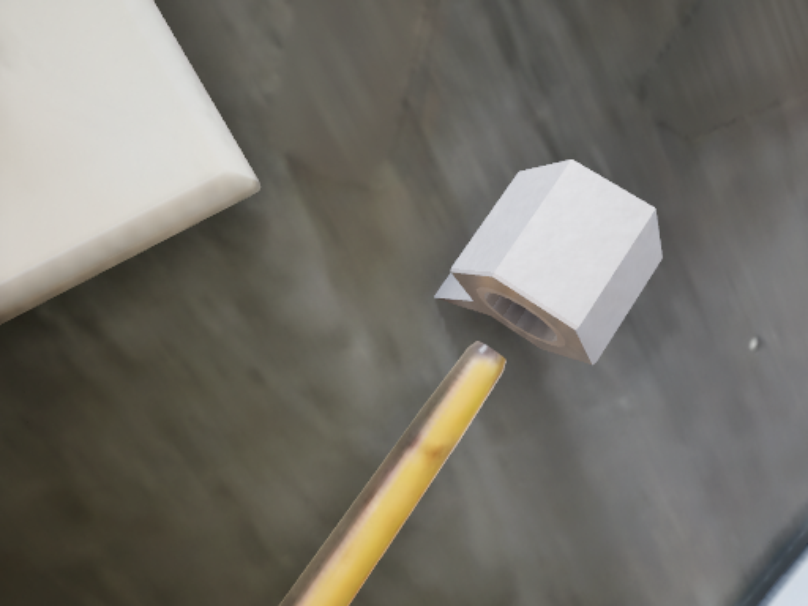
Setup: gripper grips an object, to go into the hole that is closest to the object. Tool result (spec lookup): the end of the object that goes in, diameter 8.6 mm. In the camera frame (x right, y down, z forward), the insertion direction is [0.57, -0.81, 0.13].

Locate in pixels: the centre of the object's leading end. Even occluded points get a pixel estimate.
[491, 350]

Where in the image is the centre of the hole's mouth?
[519, 317]

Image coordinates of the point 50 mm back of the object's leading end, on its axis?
[327, 586]

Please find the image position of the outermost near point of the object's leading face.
[492, 348]

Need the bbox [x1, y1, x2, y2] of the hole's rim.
[483, 292, 556, 341]

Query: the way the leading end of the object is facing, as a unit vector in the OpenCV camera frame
[0.58, -0.81, 0.10]

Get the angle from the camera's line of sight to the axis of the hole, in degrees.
77°

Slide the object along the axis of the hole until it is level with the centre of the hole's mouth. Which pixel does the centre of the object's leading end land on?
[511, 321]

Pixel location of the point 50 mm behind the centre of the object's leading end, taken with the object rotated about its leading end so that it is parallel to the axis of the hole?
[328, 593]

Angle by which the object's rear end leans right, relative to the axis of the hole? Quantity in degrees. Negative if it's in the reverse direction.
-1

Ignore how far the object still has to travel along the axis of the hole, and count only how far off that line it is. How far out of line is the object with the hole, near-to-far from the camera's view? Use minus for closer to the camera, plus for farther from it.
+6.6 mm

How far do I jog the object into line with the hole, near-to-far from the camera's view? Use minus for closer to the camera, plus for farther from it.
-6.6 mm
